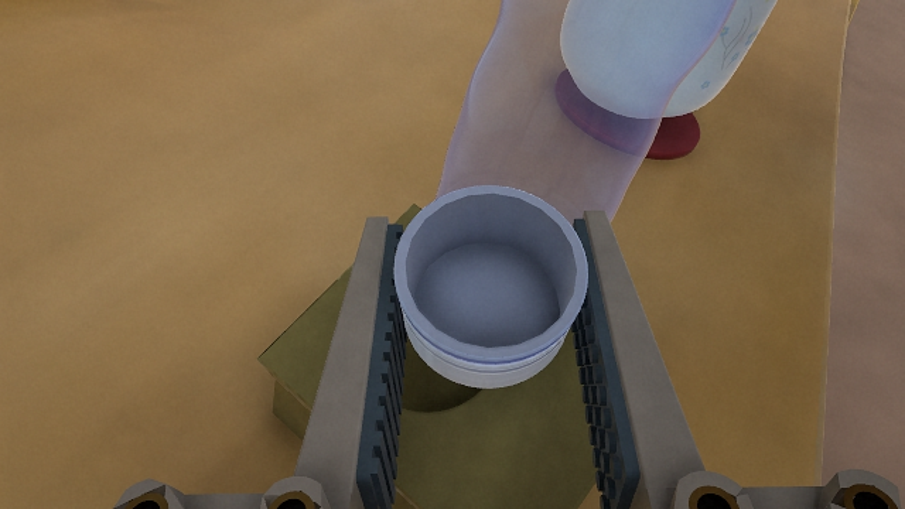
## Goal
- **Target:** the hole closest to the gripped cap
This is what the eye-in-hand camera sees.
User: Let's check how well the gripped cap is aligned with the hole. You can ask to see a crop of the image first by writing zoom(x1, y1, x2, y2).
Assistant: zoom(240, 39, 710, 509)
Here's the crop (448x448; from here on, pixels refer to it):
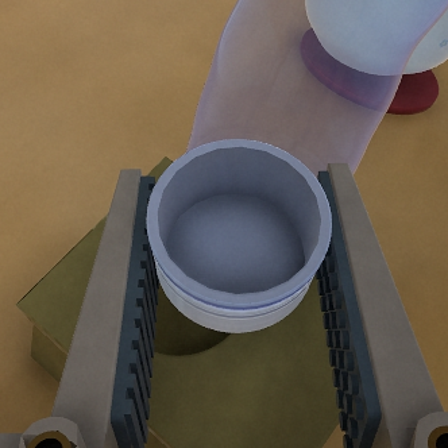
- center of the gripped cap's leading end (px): (234, 258)
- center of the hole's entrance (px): (179, 284)
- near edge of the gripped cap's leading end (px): (233, 334)
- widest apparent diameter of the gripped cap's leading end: 154 px
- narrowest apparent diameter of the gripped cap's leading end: 142 px
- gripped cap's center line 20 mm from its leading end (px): (238, 217)
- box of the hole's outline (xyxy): [107, 220, 250, 355]
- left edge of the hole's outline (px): (108, 282)
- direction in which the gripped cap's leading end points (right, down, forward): [0.00, 0.46, 0.89]
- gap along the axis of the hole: 30 mm
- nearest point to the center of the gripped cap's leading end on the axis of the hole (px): (175, 238)
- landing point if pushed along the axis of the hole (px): (227, 301)
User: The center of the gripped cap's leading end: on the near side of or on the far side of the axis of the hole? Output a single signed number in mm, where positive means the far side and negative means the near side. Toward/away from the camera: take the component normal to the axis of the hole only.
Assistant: -4
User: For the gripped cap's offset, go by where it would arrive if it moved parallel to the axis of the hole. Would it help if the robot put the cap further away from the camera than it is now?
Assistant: Yes
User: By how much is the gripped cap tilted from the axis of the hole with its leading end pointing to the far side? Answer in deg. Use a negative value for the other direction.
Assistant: 0
